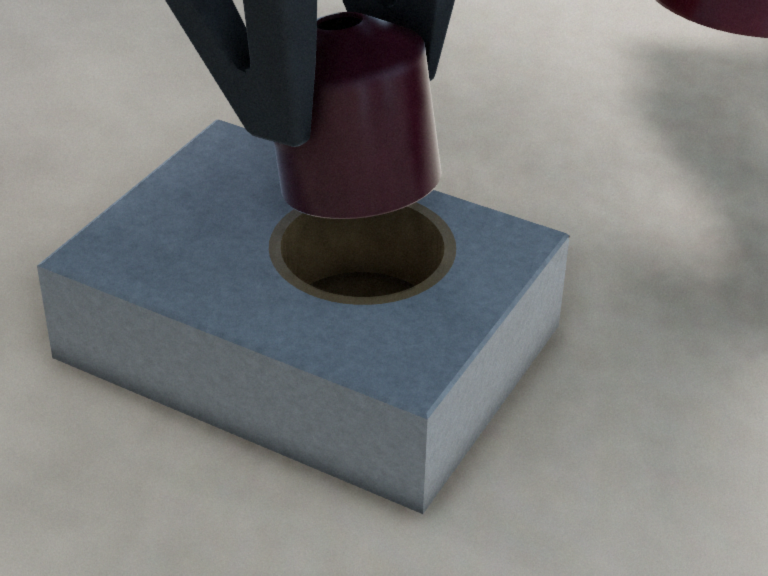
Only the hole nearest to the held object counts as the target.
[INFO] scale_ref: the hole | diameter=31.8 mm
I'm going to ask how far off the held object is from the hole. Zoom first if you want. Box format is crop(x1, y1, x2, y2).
crop(50, 0, 510, 460)
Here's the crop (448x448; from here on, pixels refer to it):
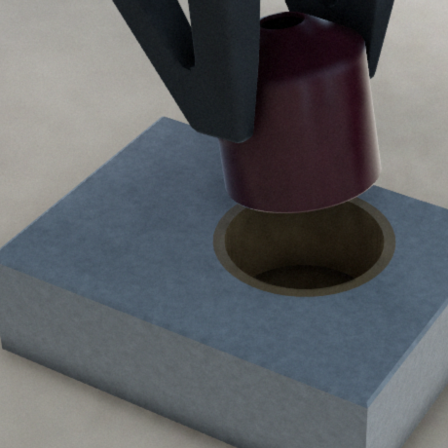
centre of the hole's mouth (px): (304, 239)
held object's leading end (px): (303, 177)
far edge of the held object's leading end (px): (305, 144)
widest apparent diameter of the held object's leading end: 157 px
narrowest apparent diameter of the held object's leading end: 68 px
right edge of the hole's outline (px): (384, 239)
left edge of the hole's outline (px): (224, 238)
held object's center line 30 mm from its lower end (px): (282, 30)
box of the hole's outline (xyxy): [224, 193, 384, 289]
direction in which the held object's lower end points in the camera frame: [0.12, 0.86, 0.50]
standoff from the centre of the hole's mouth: 14.6 mm
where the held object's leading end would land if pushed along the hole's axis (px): (302, 237)
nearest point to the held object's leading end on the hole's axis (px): (305, 178)

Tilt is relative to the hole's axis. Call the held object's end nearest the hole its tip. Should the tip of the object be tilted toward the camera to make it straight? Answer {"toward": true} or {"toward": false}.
{"toward": false}

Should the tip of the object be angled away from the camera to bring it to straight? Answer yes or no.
yes

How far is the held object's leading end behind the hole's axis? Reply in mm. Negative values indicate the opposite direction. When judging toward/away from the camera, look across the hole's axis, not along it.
0.5

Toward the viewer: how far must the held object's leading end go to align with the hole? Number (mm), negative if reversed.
0.5
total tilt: 12°
